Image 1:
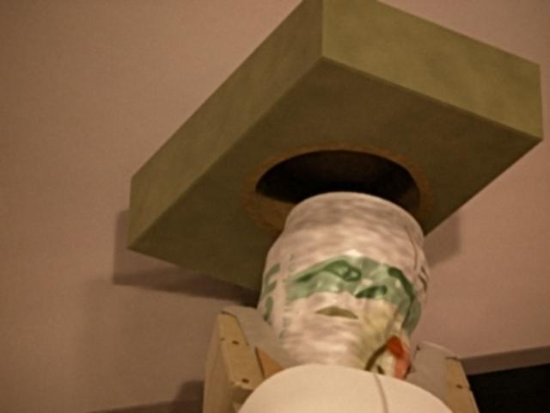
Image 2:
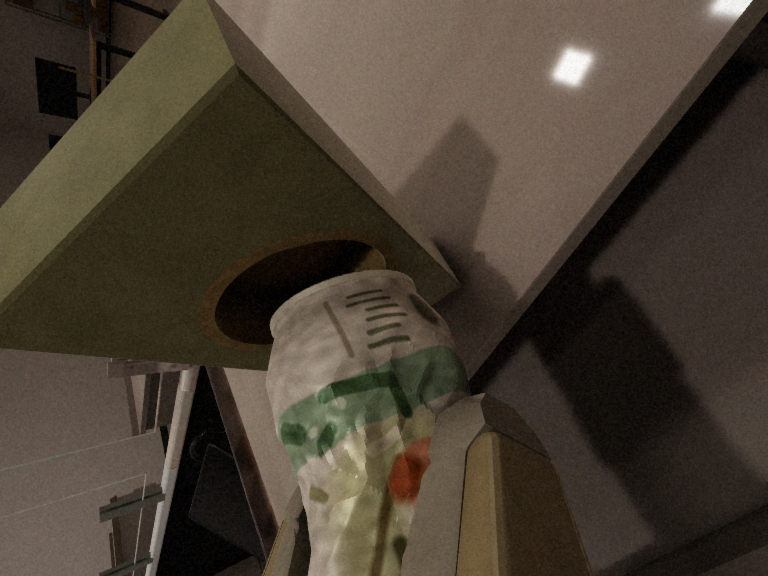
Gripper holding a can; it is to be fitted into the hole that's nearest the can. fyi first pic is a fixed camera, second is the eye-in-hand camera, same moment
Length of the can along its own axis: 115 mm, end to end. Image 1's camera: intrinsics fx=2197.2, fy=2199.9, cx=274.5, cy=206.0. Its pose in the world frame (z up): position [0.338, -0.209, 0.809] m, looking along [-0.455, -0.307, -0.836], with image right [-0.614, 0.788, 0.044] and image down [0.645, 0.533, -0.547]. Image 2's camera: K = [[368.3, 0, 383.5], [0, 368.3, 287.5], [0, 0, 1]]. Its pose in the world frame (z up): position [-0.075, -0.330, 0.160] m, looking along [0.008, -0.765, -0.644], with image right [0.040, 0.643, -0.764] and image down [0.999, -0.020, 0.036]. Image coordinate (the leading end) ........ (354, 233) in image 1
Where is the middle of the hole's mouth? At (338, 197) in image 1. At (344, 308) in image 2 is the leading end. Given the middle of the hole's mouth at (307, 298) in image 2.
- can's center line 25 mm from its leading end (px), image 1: (346, 285)
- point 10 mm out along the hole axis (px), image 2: (316, 320)
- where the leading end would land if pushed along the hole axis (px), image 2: (334, 286)

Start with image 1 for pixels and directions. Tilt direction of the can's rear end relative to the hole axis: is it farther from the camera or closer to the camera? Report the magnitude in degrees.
3° closer

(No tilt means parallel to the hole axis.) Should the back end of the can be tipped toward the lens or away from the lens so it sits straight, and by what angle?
Away from the lens, 3°
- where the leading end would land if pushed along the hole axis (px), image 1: (354, 210)
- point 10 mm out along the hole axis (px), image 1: (337, 219)
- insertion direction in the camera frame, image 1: [0.02, -0.84, 0.55]

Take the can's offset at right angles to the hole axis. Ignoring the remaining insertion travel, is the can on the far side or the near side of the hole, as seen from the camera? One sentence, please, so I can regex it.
It is on the far side.
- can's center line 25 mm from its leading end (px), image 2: (365, 372)
